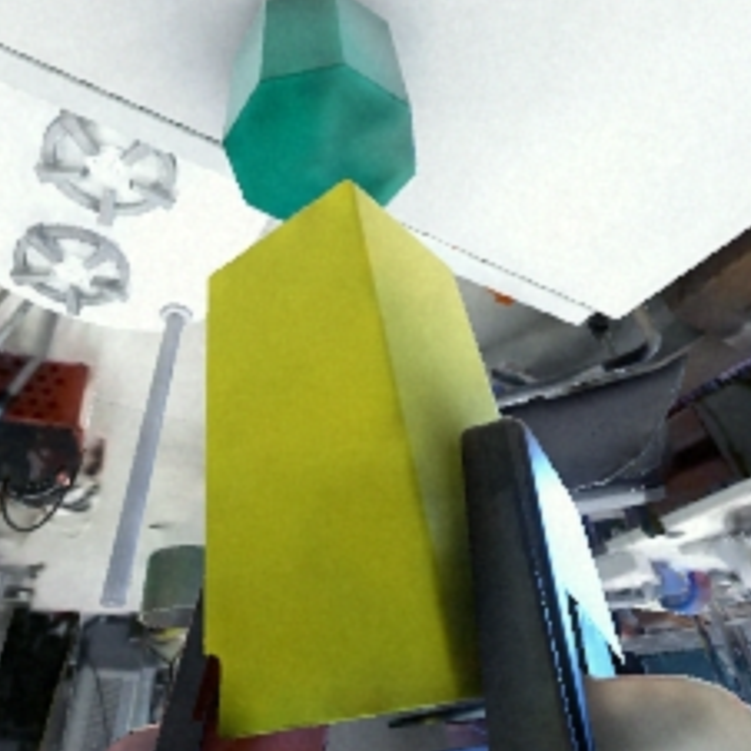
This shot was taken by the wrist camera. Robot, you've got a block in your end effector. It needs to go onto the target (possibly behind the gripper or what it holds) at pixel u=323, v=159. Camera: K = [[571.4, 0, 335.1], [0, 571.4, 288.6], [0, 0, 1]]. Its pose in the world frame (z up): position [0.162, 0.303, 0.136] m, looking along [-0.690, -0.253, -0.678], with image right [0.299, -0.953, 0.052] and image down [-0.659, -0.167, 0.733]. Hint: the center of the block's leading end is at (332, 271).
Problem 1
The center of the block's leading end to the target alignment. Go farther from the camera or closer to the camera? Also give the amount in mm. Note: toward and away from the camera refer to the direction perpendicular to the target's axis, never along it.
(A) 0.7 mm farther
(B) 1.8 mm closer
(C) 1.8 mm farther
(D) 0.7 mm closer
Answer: B

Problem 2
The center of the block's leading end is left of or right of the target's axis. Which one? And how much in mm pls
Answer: right, 0.4 mm

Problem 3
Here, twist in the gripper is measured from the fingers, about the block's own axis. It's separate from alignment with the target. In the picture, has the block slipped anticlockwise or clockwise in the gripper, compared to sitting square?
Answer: anticlockwise

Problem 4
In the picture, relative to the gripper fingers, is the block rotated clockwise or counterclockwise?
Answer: It's rotated counterclockwise.

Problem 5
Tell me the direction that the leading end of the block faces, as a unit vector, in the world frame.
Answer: [0.07, 0.10, -0.99]

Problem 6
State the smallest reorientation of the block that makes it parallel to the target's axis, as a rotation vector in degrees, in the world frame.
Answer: [-6, 4, 0]

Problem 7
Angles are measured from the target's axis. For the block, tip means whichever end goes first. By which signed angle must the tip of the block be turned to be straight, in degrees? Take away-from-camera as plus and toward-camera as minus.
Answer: +6°

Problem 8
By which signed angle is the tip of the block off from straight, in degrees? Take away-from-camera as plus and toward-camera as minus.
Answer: -6°

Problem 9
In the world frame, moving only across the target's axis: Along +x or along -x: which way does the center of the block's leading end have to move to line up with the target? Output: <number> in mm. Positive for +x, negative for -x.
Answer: 1.5

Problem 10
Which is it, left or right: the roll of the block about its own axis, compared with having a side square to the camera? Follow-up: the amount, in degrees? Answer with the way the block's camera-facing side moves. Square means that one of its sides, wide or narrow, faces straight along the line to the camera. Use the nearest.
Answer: left, 33°

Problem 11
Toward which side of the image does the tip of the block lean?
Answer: Left

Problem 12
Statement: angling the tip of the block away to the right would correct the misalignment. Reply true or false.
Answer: true
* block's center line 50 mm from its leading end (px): (387, 605)
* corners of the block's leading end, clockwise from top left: (204, 275), (347, 174), (452, 266), (322, 339)
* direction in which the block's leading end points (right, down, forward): [-0.13, -0.79, 0.60]
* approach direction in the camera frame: [-0.05, -0.73, 0.68]
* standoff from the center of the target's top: 29.6 mm
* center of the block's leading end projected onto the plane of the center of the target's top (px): (325, 167)
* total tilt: 7°
